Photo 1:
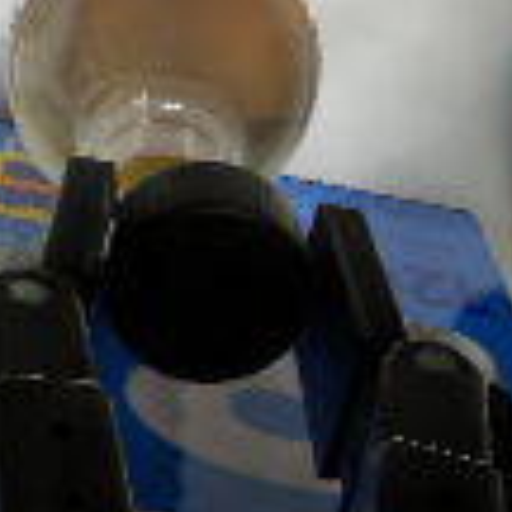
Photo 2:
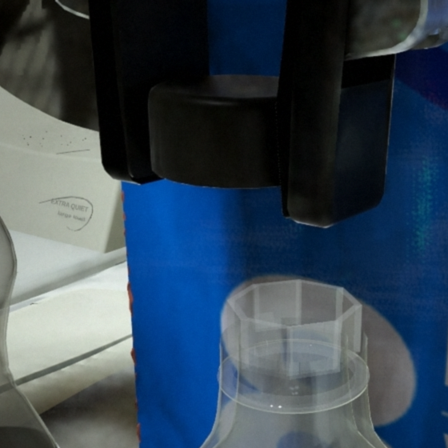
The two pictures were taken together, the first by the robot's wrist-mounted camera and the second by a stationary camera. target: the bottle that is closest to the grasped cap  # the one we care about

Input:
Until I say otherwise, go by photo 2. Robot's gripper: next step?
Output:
Shift the grasped cap 9 mm right and 2 mm away from the camera. Then slide it straight on.
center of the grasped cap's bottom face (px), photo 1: [203, 252]
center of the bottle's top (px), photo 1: [159, 210]
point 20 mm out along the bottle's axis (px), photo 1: [156, 268]
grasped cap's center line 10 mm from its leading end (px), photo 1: [206, 286]
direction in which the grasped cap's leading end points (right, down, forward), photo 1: [0.04, -0.33, 0.94]
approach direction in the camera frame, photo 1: [0.06, -0.33, 0.94]
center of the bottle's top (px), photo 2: [294, 301]
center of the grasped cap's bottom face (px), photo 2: [243, 166]
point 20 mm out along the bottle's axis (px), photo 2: [295, 196]
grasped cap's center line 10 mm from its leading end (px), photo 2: [241, 106]
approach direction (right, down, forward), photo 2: [-0.05, 0.92, 0.38]
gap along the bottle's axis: 26 mm
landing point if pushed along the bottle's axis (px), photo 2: [245, 306]
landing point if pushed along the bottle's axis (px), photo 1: [201, 179]
